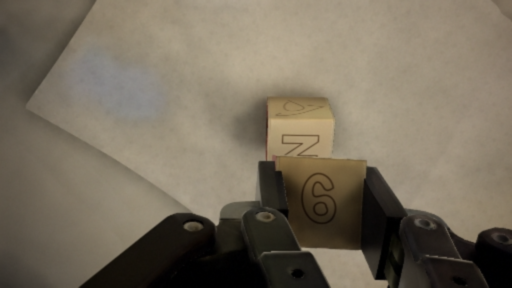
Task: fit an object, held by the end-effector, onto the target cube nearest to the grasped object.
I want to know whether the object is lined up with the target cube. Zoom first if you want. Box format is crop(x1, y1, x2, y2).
crop(200, 38, 450, 288)
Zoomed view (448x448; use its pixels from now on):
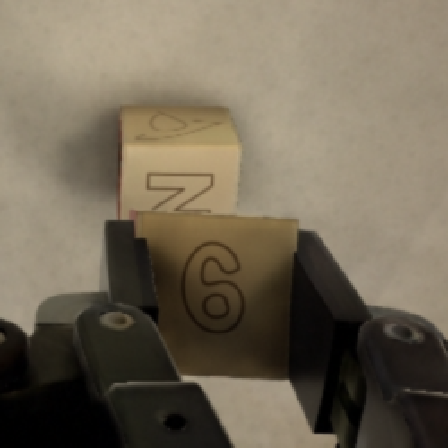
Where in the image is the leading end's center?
(194, 281)
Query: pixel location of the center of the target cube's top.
(179, 199)
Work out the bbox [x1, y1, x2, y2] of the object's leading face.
[122, 208, 265, 353]
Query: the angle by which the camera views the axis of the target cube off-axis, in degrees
26 deg
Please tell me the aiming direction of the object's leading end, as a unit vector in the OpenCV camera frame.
[-0.01, 0.01, 1.00]
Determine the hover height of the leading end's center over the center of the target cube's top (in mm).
35.2 mm
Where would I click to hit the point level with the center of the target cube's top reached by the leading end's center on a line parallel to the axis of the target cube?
(181, 208)
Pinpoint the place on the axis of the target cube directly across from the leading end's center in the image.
(191, 271)
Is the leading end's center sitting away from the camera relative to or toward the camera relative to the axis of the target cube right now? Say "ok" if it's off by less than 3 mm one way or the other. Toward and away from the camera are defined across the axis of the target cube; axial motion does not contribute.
ok
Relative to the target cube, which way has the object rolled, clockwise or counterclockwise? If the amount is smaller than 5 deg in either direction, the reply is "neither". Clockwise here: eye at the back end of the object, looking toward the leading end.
neither
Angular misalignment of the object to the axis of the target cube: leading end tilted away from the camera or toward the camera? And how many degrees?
Away, 25 deg
